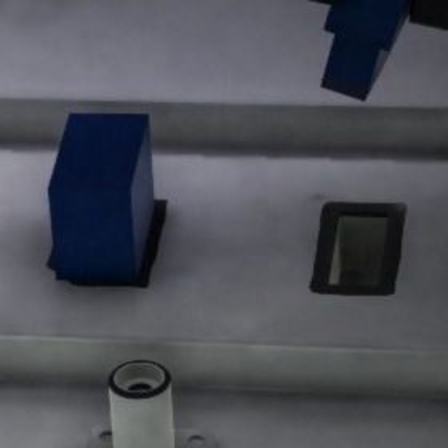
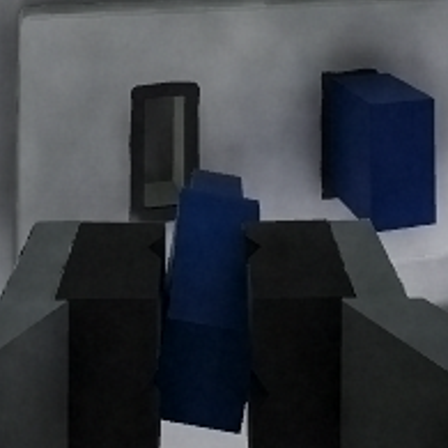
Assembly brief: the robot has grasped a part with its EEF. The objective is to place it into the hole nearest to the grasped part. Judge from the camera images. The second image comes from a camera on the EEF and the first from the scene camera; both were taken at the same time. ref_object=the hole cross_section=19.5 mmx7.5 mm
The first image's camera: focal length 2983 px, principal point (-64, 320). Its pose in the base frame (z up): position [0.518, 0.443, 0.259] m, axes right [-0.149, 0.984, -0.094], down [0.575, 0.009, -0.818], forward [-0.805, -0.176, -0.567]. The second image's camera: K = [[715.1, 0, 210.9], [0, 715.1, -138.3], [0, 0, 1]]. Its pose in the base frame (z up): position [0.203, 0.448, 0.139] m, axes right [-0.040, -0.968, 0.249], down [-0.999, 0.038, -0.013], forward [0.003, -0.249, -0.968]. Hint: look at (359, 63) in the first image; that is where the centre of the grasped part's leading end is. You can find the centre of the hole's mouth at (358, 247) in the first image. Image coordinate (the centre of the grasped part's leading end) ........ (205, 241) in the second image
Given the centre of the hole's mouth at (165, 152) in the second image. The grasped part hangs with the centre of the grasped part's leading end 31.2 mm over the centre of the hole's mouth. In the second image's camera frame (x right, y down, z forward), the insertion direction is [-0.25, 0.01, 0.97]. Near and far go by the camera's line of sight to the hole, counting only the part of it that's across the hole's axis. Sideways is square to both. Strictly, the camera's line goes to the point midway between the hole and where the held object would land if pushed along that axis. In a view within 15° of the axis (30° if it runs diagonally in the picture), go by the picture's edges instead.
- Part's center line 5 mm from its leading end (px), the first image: (367, 33)
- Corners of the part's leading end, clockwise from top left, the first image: (353, 25), (397, 40), (364, 101), (320, 86)
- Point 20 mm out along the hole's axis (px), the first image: (356, 130)
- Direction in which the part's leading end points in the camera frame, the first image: [-0.15, 0.78, 0.61]
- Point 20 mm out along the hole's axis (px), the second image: (190, 203)
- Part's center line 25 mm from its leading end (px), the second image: (203, 369)
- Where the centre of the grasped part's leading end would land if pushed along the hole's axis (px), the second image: (162, 152)
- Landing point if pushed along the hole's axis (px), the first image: (361, 248)
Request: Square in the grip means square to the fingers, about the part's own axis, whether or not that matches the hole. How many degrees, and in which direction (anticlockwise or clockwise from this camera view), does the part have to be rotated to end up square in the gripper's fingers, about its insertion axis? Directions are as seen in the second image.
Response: 10°, anticlockwise
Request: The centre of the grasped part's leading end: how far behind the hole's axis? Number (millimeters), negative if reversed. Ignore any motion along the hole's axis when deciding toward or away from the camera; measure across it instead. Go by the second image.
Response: -0.3
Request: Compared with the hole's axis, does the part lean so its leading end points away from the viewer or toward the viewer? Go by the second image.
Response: Away
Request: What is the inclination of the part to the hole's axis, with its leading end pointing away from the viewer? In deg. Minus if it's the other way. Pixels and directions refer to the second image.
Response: +7
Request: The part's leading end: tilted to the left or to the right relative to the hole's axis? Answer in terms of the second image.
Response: Right
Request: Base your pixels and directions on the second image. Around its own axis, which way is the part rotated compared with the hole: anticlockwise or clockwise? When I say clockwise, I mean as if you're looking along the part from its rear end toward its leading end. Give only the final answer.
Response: Clockwise
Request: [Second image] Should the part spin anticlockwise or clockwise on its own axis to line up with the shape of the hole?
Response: Anticlockwise
